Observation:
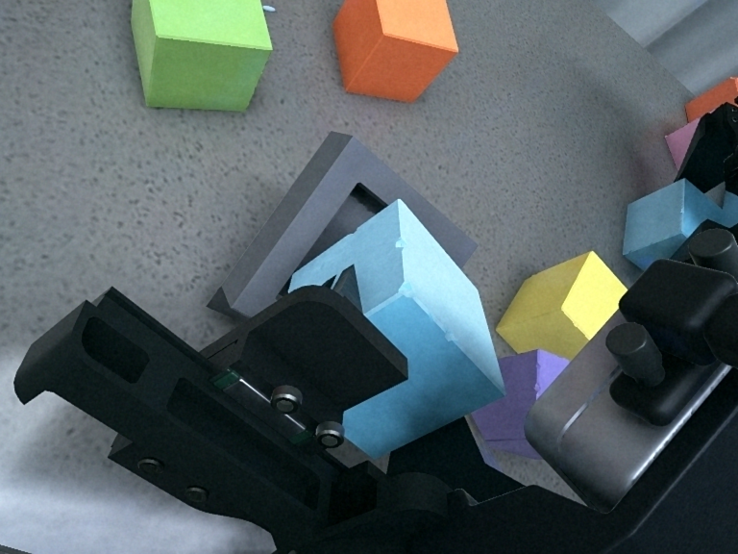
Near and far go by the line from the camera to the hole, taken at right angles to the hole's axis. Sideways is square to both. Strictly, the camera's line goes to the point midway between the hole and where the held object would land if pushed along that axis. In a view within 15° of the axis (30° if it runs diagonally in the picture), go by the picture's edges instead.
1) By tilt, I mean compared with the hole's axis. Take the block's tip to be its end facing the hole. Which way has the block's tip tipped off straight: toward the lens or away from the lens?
Away from the lens, by 8°.
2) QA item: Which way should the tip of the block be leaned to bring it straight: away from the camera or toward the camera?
The tip should be leaned 8° toward the camera.
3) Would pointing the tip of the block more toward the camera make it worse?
No
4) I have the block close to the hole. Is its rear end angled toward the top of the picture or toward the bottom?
Bottom
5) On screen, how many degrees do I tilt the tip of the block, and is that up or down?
26°, down
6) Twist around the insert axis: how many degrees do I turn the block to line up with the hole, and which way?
9°, counterclockwise
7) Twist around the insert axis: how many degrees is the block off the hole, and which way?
9°, clockwise
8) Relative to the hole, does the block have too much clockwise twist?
Yes.
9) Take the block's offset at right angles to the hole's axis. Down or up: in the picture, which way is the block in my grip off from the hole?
up
